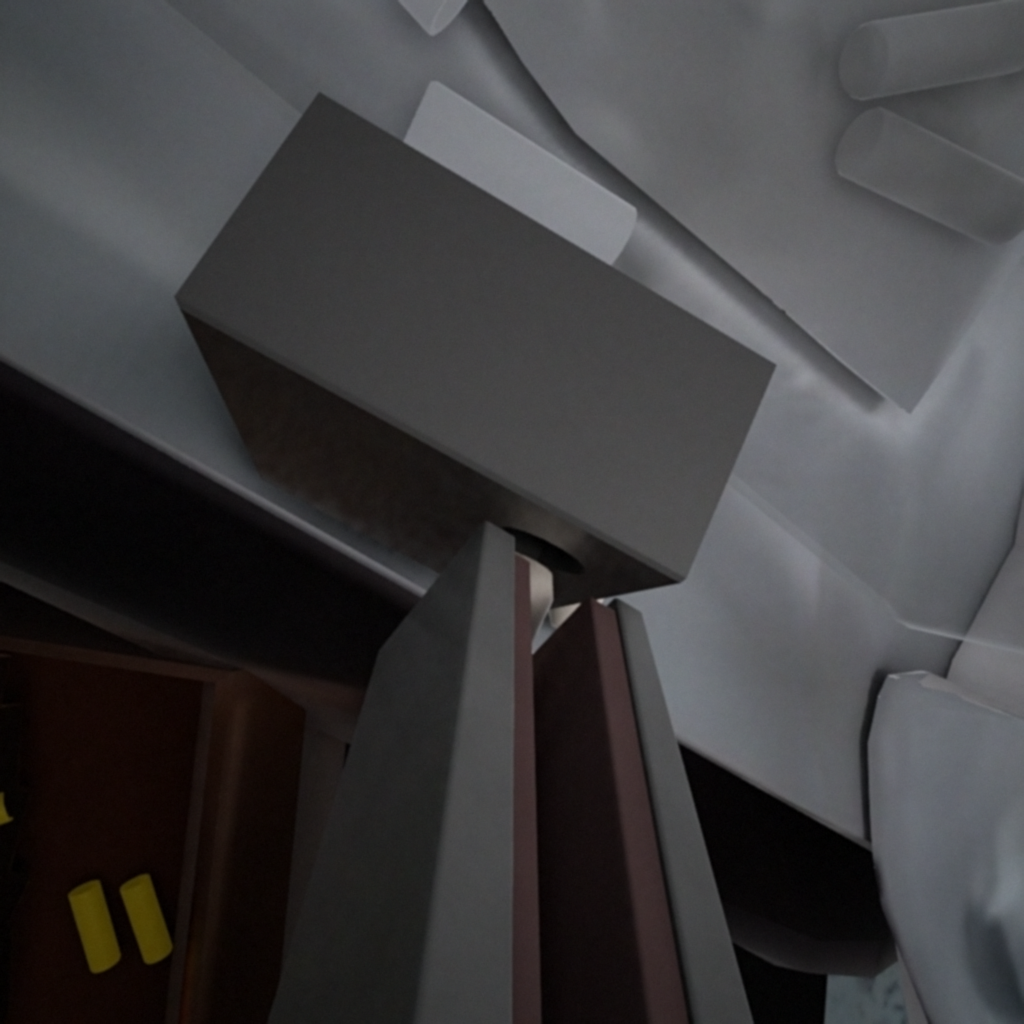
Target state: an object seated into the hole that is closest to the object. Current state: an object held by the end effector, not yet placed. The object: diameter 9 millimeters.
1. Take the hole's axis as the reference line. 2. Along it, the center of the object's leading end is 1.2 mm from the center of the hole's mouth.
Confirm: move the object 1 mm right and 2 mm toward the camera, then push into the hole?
Yes. It's already straight, so go ahead.
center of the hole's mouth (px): (540, 551)
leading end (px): (526, 559)
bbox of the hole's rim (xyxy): [496, 526, 585, 574]
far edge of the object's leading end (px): (523, 566)
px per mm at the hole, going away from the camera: 2.1
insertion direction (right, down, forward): [0.44, -0.86, 0.26]
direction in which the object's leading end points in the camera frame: [0.43, -0.86, 0.27]
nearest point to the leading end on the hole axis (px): (535, 560)
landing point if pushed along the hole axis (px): (531, 550)
